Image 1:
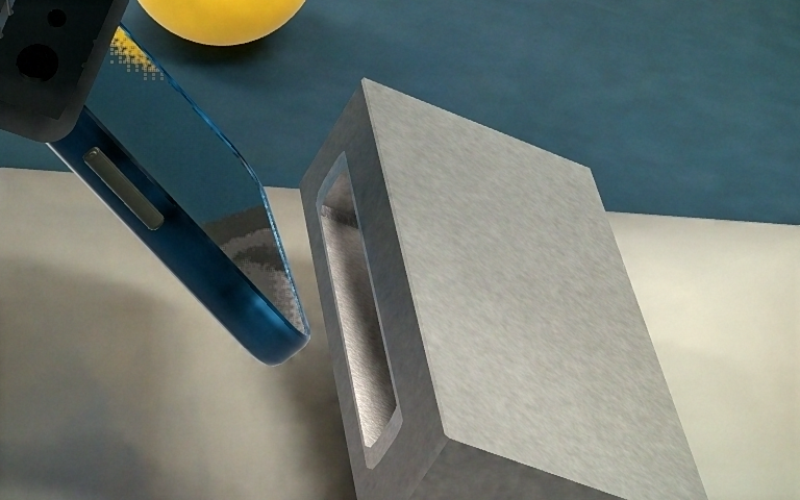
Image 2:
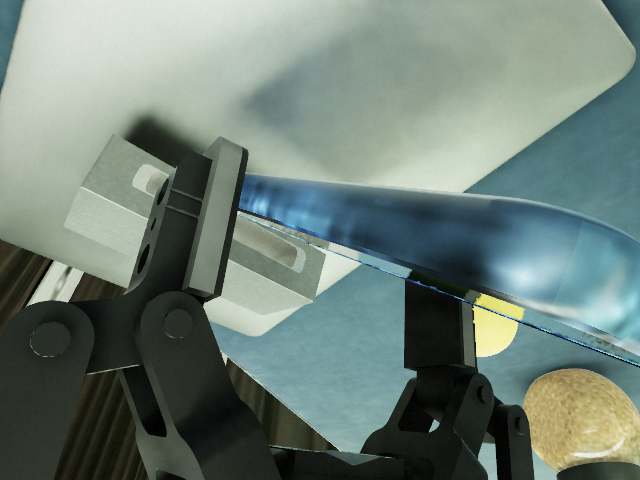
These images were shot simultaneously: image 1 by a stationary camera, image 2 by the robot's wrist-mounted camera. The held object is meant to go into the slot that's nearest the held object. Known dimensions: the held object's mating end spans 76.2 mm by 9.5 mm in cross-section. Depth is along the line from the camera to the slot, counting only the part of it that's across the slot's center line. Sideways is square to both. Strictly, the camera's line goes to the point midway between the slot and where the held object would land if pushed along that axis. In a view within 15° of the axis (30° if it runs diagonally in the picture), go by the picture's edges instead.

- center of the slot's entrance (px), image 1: [355, 301]
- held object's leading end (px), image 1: [271, 274]
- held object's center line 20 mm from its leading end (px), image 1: [205, 203]
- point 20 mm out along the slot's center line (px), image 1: [260, 266]
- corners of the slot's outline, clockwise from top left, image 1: [345, 165], [397, 408], [367, 454], [319, 208]
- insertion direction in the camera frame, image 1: [0.87, 0.33, 0.37]
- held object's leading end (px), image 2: [252, 210]
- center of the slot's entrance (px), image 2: [228, 222]
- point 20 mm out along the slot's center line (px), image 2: [248, 208]
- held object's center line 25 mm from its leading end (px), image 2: [274, 216]
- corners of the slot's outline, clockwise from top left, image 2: [154, 169], [298, 248], [292, 268], [143, 189]
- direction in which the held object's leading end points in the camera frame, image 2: [-0.49, -0.17, 0.86]
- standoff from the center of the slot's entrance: 16 mm
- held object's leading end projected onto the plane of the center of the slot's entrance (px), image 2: [237, 220]
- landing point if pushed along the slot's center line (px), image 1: [346, 301]

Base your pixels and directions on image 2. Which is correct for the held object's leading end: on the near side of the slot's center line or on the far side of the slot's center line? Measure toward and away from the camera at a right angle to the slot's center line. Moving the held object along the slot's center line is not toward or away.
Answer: far side

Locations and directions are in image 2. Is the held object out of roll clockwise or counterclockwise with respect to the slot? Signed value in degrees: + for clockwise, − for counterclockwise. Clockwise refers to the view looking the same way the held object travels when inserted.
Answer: -8

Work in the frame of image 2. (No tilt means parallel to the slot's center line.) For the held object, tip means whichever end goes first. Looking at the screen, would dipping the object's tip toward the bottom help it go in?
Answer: Yes

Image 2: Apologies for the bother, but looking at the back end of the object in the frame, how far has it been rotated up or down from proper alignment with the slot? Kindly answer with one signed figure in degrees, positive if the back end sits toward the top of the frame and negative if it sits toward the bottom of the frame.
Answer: -16°

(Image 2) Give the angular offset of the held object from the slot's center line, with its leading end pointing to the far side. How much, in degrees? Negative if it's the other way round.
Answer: 20

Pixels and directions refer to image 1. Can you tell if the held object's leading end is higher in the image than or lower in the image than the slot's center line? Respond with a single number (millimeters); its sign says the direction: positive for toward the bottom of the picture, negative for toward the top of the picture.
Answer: 1

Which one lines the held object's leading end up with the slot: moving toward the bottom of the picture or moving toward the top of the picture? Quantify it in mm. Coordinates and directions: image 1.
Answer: up, 1 mm
